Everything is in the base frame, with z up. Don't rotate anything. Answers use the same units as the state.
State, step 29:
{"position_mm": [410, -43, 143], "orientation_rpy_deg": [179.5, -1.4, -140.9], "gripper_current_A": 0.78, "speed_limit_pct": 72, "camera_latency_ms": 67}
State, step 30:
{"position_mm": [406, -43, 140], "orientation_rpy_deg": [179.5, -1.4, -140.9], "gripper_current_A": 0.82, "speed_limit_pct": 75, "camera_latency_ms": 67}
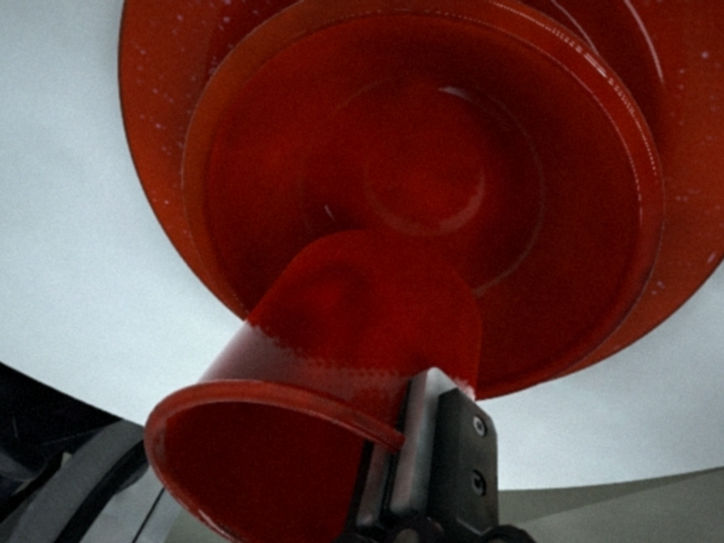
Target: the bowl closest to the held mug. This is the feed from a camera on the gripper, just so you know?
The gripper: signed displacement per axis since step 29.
[-4, 0, -3]

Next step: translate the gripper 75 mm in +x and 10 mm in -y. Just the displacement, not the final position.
[75, -10, 0]

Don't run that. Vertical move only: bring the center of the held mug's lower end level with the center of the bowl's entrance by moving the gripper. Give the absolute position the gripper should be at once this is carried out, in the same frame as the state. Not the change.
[406, -43, 135]

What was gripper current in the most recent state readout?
0.82 A
